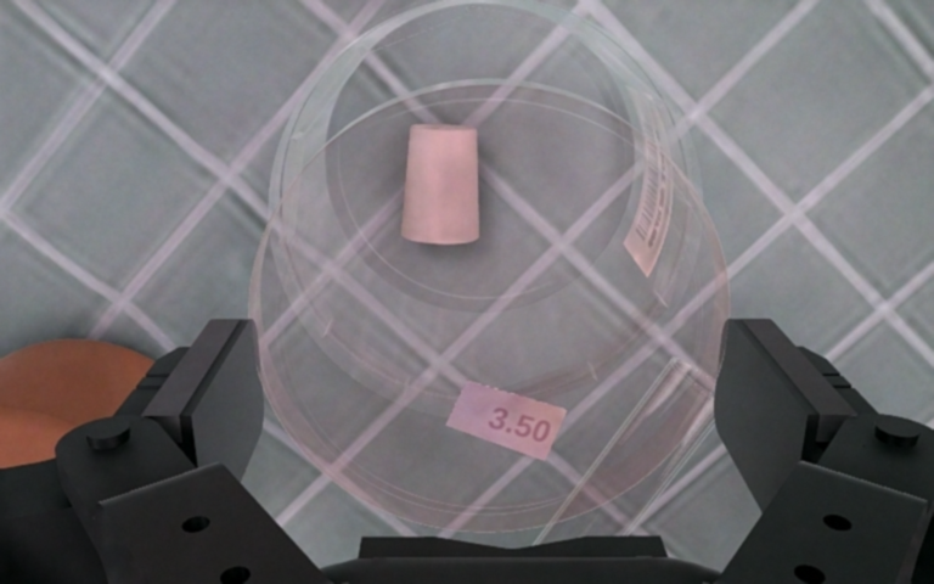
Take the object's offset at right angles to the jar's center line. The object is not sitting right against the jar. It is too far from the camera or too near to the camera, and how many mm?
Too far from the camera, by 14.9 mm.

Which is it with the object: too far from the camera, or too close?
Too far from the camera, 14.9 mm.

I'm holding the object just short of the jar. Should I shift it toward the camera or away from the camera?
I should shift it toward the camera.
